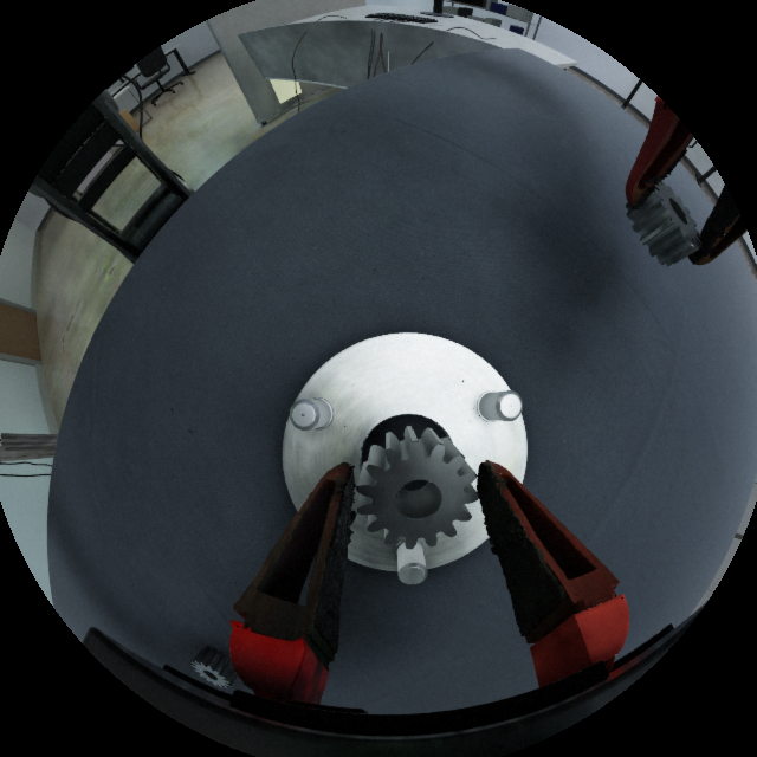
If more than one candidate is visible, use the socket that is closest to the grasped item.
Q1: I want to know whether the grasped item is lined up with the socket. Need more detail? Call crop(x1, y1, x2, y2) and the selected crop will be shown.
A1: crop(310, 400, 510, 600)
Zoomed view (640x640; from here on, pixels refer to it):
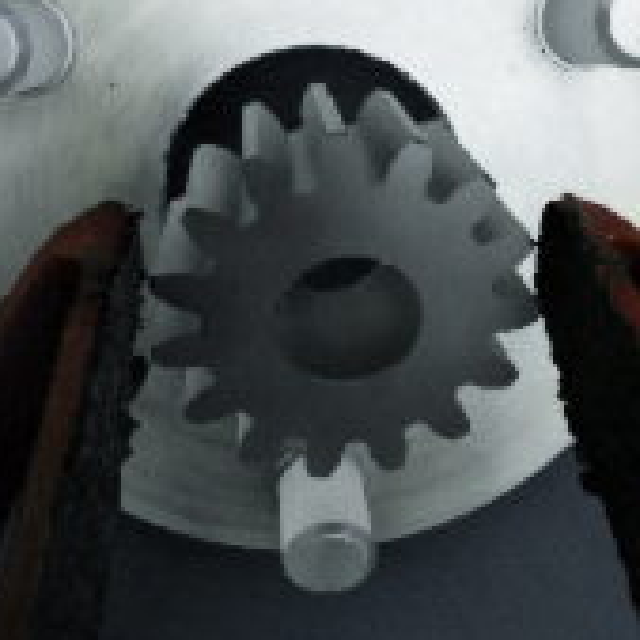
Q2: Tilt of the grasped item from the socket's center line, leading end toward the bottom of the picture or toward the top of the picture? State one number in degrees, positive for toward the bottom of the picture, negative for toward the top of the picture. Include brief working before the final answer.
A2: Leading end at [328, 238]
20 mm back along its center line: [343, 302]
If it were straight, that would be at [342, 282]
The difference has a component of 20.8 px toward the bottom of the picture
At about 8.45 px/mm, that's 20.8 / 8.45 = 2.5 mm
Its back end leans asin(2.5 / 20) = 7° that way, so its leading end points toward the top of the picture
=> -7
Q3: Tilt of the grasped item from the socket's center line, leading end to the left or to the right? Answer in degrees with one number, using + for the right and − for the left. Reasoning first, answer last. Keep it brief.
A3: Leading end at [328, 238]
20 mm back along its center line: [343, 302]
If it were straight, that would be at [342, 282]
The difference has a component of 1.6 px to the right
At about 9.05 px/mm, that's 1.6 / 9.05 = 0.2 mm
Its back end leans asin(0.2 / 20) = 1° that way, so its leading end points to the left
=> -1
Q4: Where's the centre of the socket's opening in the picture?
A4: [315, 200]
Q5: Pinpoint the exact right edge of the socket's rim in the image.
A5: [467, 195]
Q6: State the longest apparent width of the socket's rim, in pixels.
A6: 307 px
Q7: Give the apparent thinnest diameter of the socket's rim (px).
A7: 294 px
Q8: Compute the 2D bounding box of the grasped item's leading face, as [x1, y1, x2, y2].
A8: [168, 84, 483, 375]
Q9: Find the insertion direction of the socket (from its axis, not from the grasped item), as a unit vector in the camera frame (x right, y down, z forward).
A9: [0.04, 0.10, 0.99]
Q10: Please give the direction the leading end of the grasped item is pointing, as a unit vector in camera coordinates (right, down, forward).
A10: [0.03, -0.02, 1.00]
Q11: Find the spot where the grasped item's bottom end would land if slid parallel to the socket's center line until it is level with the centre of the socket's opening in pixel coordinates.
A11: [314, 197]
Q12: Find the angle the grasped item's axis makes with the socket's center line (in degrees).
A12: 7°
